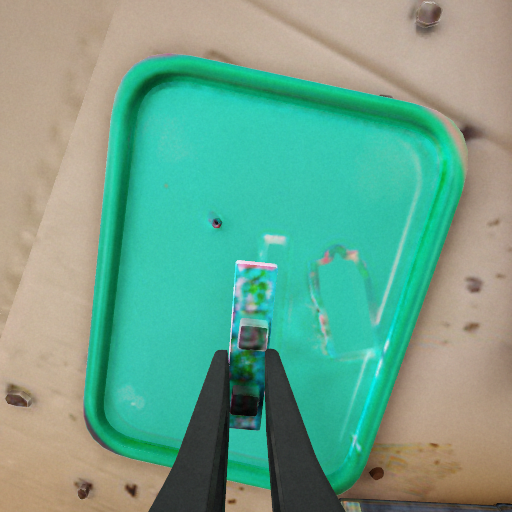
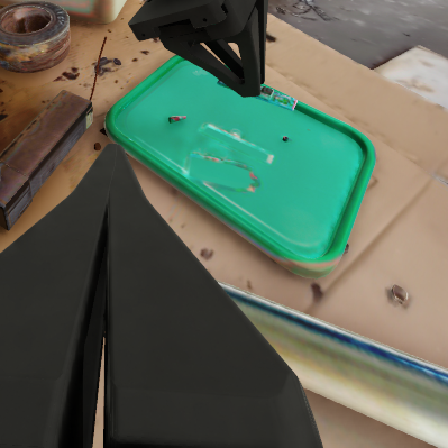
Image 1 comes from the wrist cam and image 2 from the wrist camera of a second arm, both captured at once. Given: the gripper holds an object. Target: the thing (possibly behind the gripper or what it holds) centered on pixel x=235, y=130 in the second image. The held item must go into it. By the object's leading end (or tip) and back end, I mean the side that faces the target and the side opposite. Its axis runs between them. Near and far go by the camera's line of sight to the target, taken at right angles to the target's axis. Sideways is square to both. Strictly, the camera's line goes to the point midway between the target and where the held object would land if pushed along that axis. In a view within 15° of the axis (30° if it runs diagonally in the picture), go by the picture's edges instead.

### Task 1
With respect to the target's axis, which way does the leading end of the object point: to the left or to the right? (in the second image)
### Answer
Right

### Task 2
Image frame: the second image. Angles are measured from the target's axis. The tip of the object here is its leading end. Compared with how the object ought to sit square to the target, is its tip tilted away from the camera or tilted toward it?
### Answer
Away from the camera

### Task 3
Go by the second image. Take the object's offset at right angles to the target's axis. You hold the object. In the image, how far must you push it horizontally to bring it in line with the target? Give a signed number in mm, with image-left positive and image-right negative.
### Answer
+6 mm

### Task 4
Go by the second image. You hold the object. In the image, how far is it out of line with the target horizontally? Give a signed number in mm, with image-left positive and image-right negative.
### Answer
-6 mm

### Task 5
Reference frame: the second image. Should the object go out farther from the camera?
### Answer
Yes

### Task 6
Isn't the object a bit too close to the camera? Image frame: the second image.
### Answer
Yes

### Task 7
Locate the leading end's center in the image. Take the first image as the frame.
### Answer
(249, 350)

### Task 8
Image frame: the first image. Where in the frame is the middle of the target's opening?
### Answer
(251, 309)

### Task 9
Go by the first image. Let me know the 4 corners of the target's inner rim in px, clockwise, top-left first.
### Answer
(132, 61), (466, 133), (342, 496), (91, 440)

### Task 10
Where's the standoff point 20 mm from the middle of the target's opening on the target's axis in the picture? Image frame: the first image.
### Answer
(248, 328)

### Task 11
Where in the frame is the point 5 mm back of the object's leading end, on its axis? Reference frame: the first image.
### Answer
(249, 360)

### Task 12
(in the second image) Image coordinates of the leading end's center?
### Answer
(255, 92)

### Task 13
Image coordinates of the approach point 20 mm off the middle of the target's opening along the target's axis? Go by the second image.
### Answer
(240, 113)

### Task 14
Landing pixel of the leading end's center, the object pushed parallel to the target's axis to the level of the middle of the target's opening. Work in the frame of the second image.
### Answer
(242, 135)

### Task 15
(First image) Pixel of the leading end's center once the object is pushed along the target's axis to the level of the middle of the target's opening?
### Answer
(257, 295)

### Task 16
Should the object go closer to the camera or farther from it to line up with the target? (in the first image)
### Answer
Farther
